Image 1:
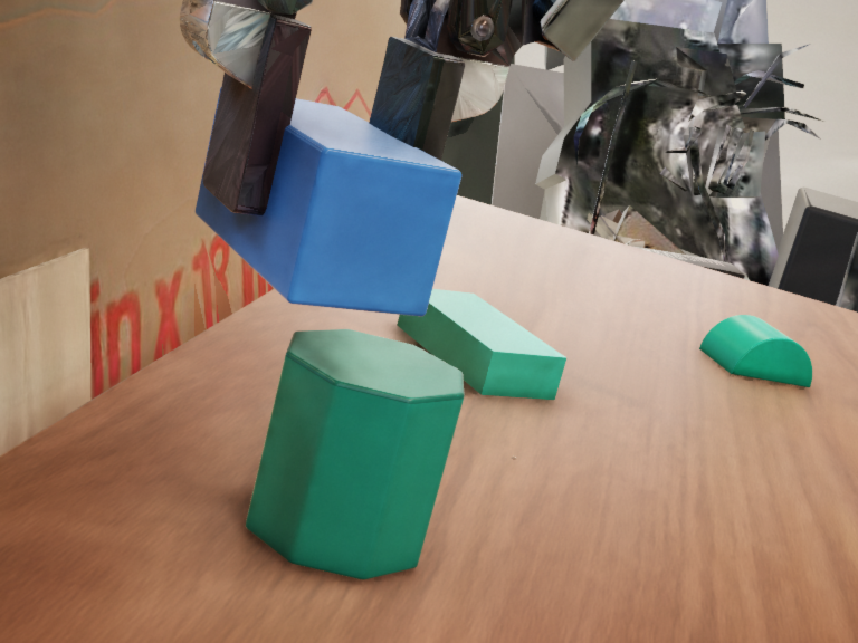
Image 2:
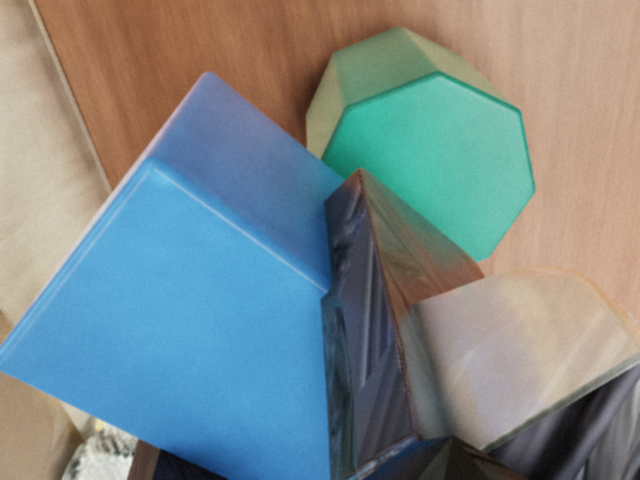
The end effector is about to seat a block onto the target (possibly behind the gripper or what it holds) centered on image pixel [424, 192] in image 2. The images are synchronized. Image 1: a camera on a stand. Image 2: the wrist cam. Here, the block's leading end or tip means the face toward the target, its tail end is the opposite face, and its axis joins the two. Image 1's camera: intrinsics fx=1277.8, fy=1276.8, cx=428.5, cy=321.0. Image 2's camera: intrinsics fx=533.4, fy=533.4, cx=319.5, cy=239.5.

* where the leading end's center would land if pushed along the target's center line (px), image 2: (312, 219)
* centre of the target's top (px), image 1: (377, 361)
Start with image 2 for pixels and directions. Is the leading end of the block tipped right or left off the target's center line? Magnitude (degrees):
right, 0.5°
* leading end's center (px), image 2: (314, 271)
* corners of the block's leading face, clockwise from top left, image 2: (208, 65), (510, 314), (384, 407), (89, 222)
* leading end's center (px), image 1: (301, 262)
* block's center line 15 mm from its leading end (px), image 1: (318, 192)
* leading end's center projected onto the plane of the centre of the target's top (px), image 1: (284, 335)
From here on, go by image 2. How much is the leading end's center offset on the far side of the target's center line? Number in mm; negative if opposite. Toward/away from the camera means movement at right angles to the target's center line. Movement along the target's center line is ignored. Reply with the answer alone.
0.2
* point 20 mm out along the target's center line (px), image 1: (401, 270)
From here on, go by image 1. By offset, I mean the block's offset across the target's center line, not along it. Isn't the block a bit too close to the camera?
No
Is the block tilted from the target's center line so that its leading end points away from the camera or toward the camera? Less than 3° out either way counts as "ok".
ok
